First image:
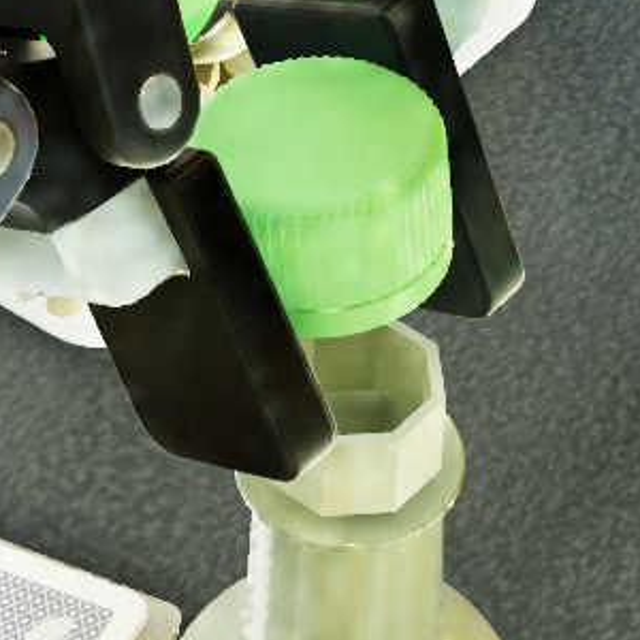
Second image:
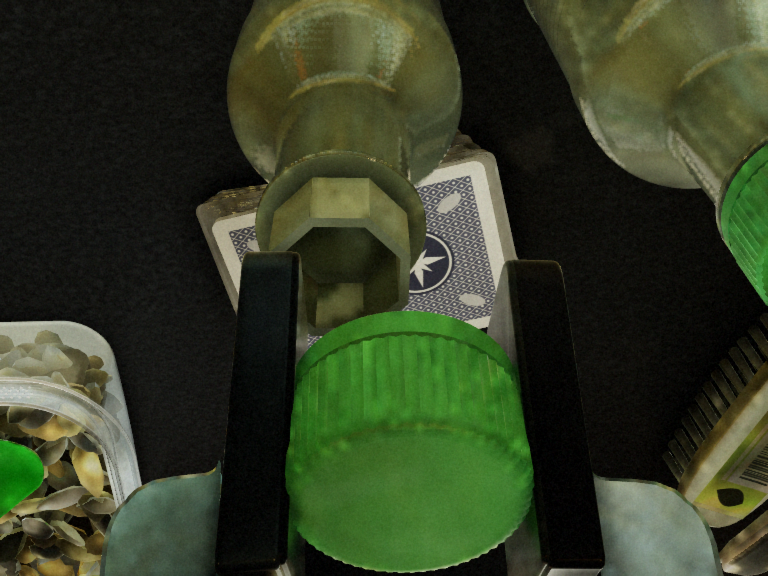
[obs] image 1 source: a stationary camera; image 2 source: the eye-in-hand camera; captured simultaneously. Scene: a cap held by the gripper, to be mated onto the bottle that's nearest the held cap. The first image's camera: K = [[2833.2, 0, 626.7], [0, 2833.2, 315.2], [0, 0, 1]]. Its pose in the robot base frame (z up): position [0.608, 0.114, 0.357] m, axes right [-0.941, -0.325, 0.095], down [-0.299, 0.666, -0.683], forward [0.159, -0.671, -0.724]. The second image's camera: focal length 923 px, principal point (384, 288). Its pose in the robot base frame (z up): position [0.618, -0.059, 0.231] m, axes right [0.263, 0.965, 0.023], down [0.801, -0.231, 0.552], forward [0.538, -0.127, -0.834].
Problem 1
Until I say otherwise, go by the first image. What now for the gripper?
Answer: Tilt the cap's back end 5° right and 4° towards the camera, pivoting on its leading end. Move the cap 0.34 cm right and 0.74 cm away from the camera. Then guide it straight on.
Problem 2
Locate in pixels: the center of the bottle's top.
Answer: (353, 375)
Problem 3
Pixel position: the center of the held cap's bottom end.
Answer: (324, 250)
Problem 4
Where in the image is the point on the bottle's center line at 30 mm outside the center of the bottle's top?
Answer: (360, 181)
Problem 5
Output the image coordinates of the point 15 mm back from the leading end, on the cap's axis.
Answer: (313, 136)
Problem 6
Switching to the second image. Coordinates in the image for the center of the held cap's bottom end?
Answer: (403, 394)
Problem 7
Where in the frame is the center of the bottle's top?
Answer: (338, 279)
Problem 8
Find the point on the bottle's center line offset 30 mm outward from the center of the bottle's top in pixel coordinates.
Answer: (334, 423)
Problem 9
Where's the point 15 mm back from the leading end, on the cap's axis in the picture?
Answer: (409, 501)
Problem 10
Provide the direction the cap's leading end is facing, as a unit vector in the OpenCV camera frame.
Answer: [-0.02, -0.64, 0.76]
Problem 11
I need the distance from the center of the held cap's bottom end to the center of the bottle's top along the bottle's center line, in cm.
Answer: 2.71 cm
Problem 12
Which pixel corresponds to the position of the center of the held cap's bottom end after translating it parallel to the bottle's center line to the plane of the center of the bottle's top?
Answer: (395, 268)
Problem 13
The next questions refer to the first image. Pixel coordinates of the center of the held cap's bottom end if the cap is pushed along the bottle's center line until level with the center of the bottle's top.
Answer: (320, 425)
